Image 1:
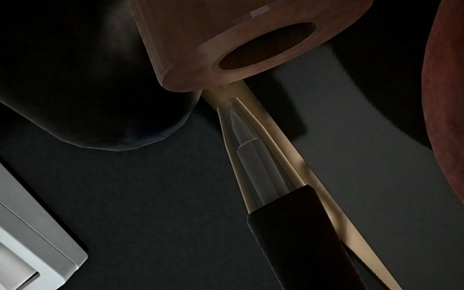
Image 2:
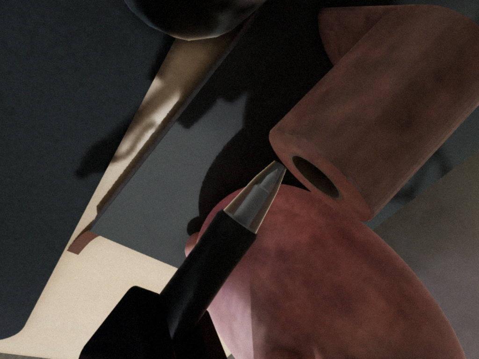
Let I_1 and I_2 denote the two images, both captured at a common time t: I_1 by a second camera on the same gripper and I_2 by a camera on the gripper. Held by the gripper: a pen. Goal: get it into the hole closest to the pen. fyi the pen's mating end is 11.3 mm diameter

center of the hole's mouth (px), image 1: (267, 47)
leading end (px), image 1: (227, 103)
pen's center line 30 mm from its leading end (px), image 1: (318, 280)
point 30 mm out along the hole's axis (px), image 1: (343, 239)
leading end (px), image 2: (280, 164)
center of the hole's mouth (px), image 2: (314, 176)
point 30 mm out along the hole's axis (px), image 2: (233, 261)
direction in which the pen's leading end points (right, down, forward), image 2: [0.58, -0.81, 0.05]
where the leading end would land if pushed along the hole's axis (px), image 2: (293, 150)
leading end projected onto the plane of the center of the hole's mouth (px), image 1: (216, 74)
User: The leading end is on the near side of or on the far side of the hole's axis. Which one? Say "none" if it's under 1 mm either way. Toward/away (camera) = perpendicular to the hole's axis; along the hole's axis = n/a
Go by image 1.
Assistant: far side
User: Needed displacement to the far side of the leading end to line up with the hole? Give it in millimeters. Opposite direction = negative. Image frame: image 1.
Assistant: -4.0
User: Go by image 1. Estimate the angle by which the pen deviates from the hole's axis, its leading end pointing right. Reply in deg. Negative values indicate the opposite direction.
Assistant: -6
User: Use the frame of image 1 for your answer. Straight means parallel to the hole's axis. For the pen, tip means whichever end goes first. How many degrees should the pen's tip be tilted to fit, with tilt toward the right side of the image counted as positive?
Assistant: 6°
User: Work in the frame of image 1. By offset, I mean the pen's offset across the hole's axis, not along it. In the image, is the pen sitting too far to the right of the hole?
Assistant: No
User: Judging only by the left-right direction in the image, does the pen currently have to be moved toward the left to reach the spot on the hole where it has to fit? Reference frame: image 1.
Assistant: No
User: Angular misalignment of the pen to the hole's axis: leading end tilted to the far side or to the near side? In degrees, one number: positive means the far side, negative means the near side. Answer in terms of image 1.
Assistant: 6
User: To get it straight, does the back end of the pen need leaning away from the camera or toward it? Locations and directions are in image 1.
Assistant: Away from the camera
